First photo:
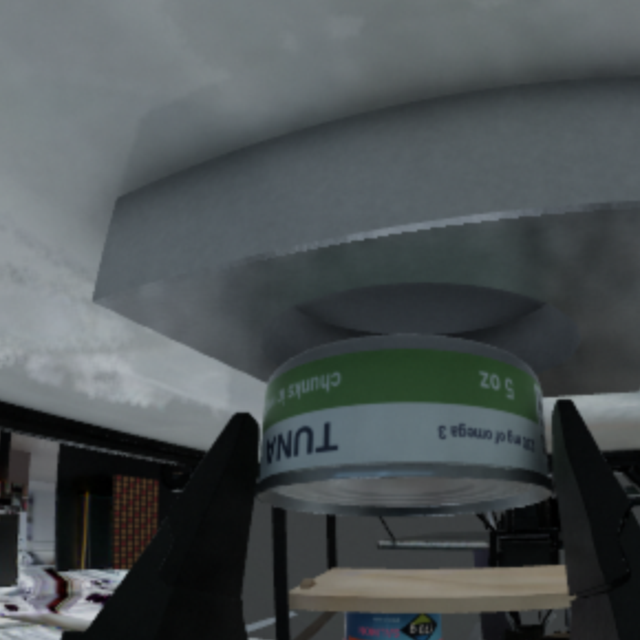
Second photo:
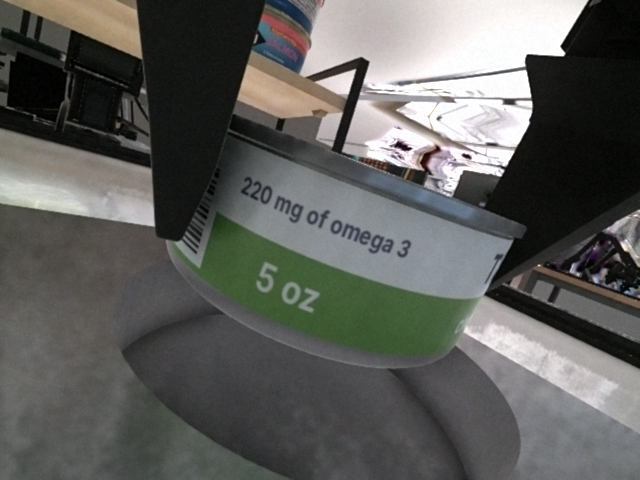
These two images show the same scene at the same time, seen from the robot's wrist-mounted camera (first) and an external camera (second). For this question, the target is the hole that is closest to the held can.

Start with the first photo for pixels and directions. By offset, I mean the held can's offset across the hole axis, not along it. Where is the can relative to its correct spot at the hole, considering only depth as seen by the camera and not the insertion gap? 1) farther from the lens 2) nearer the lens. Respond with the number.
1
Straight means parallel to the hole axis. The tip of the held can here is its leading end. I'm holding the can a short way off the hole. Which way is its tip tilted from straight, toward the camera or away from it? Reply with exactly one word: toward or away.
away
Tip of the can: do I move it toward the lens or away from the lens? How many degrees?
Toward the lens, 5.7°
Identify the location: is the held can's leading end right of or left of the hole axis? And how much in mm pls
4.9 mm left
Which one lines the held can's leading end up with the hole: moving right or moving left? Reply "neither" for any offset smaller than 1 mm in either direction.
Right
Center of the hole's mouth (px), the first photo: (420,352)
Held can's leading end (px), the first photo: (403,388)
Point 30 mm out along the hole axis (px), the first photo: (421,464)
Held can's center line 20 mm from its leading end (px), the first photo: (403,452)
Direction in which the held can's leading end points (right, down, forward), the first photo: [-0.01, -0.96, 0.29]
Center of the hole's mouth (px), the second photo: (322,323)
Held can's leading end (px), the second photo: (313,276)
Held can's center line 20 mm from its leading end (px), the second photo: (338,213)
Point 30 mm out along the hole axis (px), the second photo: (365,202)
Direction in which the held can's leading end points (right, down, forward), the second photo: [-0.35, 0.90, 0.25]
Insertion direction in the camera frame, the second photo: [-0.32, 0.93, 0.16]
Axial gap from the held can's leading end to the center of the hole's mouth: 4.6 mm
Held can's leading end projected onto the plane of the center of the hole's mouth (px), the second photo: (308,290)
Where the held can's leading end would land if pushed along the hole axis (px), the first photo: (403,374)
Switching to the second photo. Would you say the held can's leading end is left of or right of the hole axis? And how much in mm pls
6.2 mm left
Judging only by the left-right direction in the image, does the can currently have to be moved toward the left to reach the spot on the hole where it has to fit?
No
